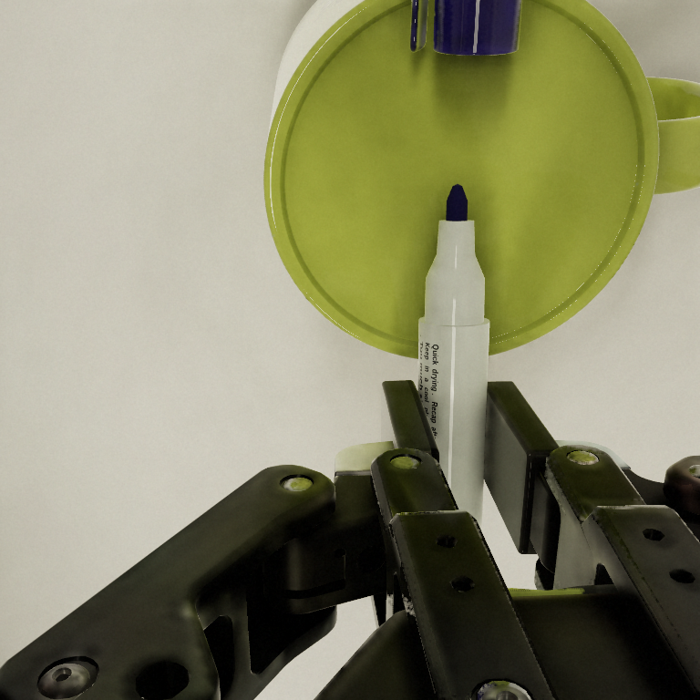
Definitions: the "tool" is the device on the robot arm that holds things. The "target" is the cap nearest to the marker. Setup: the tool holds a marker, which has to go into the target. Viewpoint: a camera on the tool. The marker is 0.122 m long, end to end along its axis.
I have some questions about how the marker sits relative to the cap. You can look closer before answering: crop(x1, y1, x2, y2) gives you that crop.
crop(280, 10, 690, 420)
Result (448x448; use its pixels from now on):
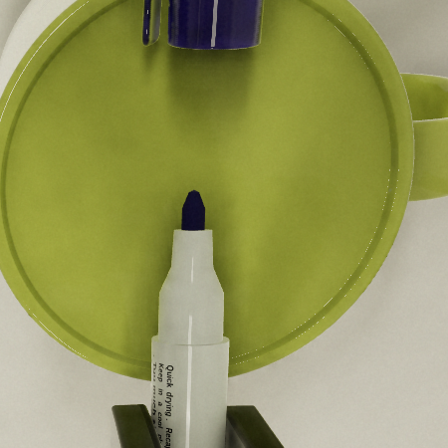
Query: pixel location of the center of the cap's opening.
(213, 44)
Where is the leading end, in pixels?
(194, 189)
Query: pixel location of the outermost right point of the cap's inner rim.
(253, 44)
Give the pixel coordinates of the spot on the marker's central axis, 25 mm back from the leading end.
(190, 321)
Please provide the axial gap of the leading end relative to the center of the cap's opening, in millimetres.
26 mm
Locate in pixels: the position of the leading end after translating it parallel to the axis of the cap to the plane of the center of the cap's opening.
(201, 41)
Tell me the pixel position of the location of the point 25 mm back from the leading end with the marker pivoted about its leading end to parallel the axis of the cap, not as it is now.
(187, 311)
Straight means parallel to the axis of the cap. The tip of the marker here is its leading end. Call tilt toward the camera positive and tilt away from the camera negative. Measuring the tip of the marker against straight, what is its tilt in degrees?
-15°
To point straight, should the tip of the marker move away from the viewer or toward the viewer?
toward
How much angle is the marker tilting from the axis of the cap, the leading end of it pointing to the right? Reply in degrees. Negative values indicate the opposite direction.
-2
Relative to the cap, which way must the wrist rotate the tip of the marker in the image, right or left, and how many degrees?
Right, 2 degrees
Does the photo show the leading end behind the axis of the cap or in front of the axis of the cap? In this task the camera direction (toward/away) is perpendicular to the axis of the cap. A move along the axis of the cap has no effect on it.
Behind
